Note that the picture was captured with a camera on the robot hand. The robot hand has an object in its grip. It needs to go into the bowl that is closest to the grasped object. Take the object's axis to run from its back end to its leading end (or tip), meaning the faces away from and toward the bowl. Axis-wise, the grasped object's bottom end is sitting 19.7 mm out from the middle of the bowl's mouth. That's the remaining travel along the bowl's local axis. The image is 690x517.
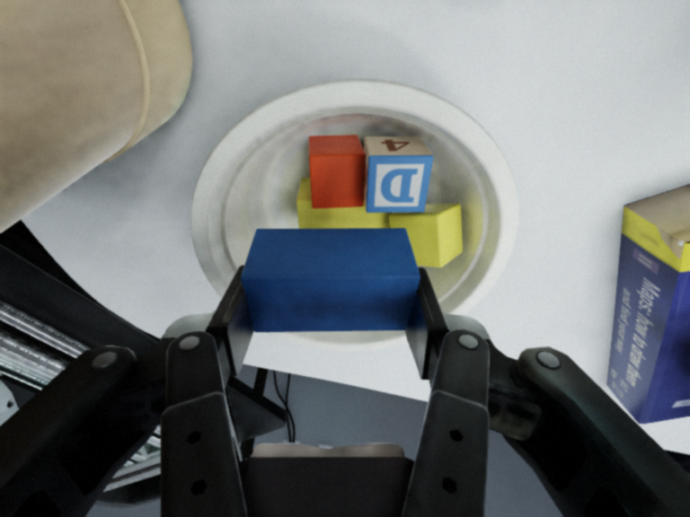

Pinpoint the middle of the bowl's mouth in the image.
(354, 256)
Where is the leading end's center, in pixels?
(332, 255)
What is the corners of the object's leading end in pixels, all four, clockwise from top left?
(255, 227), (406, 227), (398, 279), (266, 281)
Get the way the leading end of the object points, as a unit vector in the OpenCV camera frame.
[-0.03, -0.63, 0.78]
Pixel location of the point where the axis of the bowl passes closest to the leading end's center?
(356, 284)
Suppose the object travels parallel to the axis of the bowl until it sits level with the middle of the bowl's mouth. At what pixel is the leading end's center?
(332, 229)
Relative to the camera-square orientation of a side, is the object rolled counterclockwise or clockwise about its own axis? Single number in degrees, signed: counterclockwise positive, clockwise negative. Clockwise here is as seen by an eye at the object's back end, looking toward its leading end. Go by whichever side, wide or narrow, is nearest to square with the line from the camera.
1
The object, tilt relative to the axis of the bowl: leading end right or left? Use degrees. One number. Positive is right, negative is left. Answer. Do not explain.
-1
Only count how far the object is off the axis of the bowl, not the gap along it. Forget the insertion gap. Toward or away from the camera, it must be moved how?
Away from the camera
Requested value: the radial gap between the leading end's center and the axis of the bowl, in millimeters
19.5 mm
